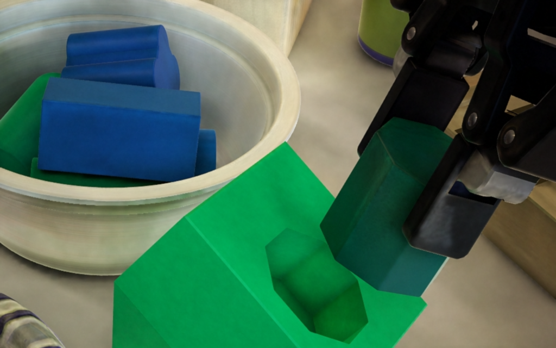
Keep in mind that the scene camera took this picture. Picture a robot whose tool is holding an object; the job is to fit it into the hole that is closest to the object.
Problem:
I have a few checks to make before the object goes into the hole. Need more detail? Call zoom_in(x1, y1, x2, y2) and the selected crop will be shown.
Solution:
zoom_in(200, 48, 500, 348)
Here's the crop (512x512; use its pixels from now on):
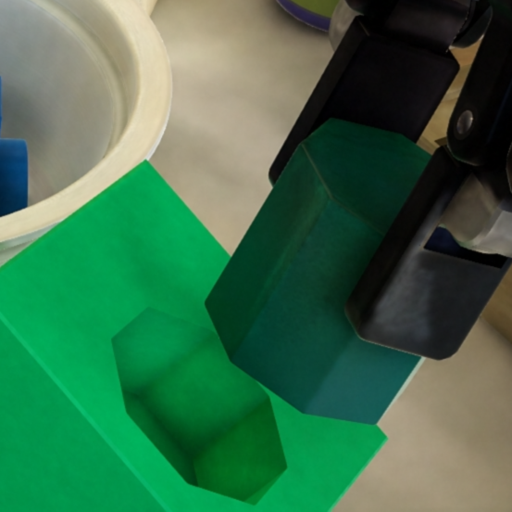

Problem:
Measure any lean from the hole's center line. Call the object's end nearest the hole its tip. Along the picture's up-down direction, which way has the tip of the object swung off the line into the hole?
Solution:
Downward

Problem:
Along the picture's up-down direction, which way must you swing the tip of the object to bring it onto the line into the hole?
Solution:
Upward

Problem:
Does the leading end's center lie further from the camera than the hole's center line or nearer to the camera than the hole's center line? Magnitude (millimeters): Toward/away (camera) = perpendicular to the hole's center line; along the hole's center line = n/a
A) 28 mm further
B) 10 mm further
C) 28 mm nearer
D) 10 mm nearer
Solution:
B

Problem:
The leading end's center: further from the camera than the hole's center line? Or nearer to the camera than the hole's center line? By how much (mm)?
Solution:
10 mm further

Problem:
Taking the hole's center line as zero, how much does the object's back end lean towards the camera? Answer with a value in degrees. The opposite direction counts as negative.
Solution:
0.9

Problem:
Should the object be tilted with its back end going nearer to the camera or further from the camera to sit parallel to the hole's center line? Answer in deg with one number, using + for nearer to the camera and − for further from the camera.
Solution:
-0.9
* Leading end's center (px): (303, 348)
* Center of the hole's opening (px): (200, 404)
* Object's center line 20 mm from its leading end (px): (354, 268)
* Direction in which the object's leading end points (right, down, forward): [-0.43, 0.76, 0.49]
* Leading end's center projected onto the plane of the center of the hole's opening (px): (236, 402)
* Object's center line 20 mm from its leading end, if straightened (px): (376, 289)
